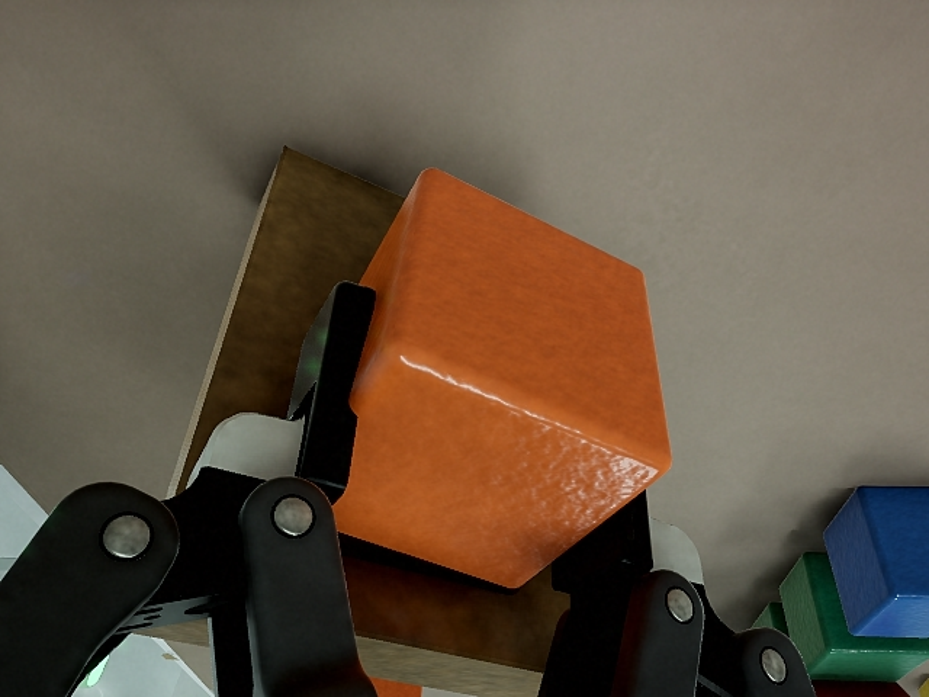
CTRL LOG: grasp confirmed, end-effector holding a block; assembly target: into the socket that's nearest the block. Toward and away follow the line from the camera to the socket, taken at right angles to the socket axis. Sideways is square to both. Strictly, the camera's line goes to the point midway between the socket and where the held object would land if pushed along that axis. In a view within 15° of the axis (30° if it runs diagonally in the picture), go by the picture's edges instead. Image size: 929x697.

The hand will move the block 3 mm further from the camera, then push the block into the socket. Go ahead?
Not yet. Tilt the block's back end 3° to the right and 4° nearer to the camera, pivoting on its leading end. Roll it 5° anticlockwise, as seen from its back end. Then make that move, and guide it straight in.
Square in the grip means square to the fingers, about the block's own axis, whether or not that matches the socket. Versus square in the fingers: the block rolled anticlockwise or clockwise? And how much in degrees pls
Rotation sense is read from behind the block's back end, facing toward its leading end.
6° clockwise
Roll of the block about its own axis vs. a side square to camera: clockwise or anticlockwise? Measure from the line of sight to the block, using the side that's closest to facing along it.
Anticlockwise
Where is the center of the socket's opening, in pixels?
(418, 456)
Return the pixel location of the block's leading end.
(418, 452)
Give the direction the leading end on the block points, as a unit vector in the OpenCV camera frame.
[-0.46, 0.61, 0.65]
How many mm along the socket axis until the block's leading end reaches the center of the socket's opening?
4 mm
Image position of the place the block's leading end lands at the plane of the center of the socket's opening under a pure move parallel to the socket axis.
(409, 461)
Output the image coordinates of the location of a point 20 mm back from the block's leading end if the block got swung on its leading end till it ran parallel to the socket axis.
(463, 407)
